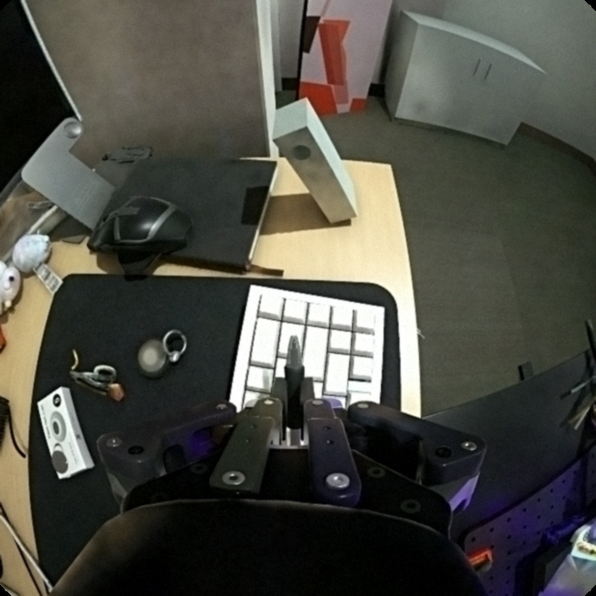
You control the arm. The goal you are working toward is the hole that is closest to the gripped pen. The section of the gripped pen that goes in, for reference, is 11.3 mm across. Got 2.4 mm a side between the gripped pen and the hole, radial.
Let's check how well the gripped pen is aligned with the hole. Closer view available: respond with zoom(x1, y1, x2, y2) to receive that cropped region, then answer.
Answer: zoom(140, 110, 480, 450)
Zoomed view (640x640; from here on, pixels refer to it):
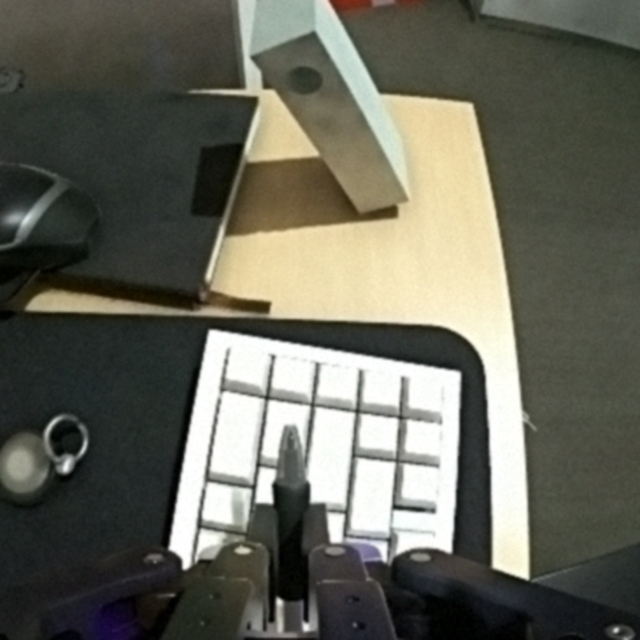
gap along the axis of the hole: 149 mm
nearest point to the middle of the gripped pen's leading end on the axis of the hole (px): (299,425)
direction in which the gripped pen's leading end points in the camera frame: [-0.01, -1.00, -0.05]
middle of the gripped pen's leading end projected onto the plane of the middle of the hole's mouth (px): (298,80)
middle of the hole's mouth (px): (303,80)
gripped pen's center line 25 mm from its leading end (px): (291,507)
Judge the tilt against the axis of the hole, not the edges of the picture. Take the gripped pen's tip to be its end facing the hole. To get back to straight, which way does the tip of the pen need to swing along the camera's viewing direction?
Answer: Away from the camera
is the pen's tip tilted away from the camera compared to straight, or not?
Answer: no
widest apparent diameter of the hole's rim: 38 px
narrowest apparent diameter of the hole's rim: 28 px
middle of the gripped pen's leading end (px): (290,425)
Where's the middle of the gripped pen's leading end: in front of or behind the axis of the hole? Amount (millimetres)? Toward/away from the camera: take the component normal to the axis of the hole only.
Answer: 0 mm
